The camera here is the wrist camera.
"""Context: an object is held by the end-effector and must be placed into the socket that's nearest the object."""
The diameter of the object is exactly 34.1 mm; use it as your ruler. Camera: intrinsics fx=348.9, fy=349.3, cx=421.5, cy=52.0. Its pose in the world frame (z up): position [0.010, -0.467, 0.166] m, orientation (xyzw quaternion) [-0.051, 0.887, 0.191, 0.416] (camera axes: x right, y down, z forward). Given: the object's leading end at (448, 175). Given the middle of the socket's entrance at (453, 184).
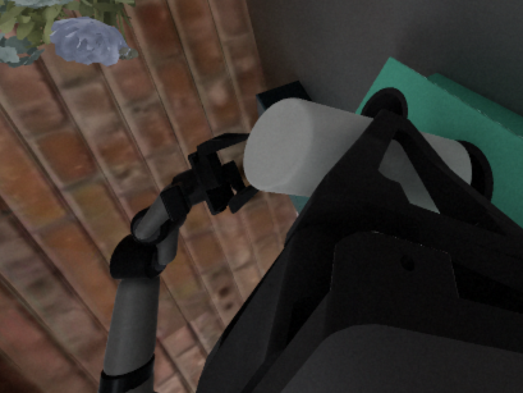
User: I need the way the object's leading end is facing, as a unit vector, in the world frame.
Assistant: [-0.24, 0.55, -0.80]

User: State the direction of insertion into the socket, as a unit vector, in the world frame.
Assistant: [0.00, 0.68, -0.73]

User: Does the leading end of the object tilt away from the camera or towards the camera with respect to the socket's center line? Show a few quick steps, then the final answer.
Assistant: If it were straight, the object would be seen about 35° from end-on
It's seen about 50° from end-on
Its tail end leans 50 - 35 = 15° away from the camera, so its leading end points towards the camera
So: towards

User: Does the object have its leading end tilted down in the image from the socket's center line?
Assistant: no

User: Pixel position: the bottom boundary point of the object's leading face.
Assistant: (441, 212)

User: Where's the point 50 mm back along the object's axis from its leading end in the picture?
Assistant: (357, 157)

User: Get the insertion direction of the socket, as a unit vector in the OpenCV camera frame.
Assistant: [0.60, 0.41, 0.68]

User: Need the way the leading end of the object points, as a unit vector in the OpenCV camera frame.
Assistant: [0.80, 0.33, 0.51]

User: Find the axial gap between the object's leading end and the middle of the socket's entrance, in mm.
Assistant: 5.0 mm

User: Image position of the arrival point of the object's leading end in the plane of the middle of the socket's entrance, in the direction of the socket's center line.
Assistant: (454, 177)

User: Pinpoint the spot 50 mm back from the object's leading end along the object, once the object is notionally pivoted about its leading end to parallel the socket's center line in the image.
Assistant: (378, 154)
